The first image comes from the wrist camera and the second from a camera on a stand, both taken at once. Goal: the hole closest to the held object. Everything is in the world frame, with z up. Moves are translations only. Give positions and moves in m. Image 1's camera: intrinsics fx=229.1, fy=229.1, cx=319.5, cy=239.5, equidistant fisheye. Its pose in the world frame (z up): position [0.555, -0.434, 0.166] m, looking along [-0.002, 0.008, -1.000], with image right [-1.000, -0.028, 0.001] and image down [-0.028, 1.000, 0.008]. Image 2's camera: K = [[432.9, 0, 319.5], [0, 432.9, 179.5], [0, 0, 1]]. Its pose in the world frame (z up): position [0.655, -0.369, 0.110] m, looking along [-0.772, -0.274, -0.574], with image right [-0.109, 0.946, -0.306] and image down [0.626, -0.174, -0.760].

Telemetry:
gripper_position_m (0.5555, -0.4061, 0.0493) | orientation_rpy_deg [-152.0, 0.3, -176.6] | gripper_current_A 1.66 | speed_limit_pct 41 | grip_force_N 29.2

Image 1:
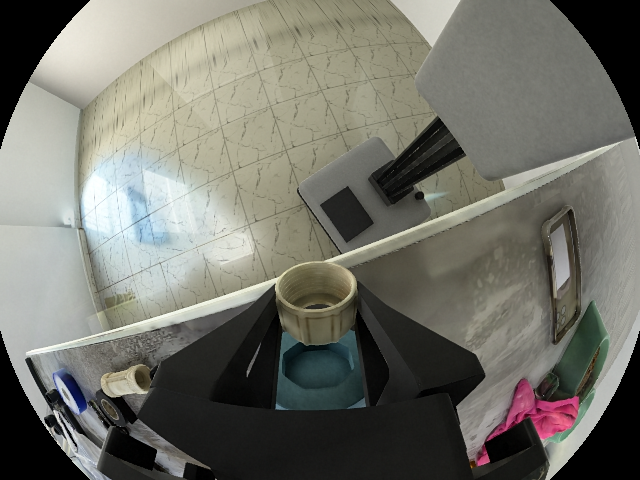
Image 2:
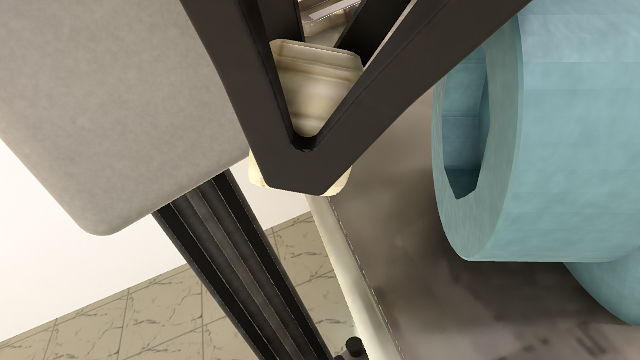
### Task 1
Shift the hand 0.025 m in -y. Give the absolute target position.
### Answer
(0.5555, -0.4311, 0.0493)
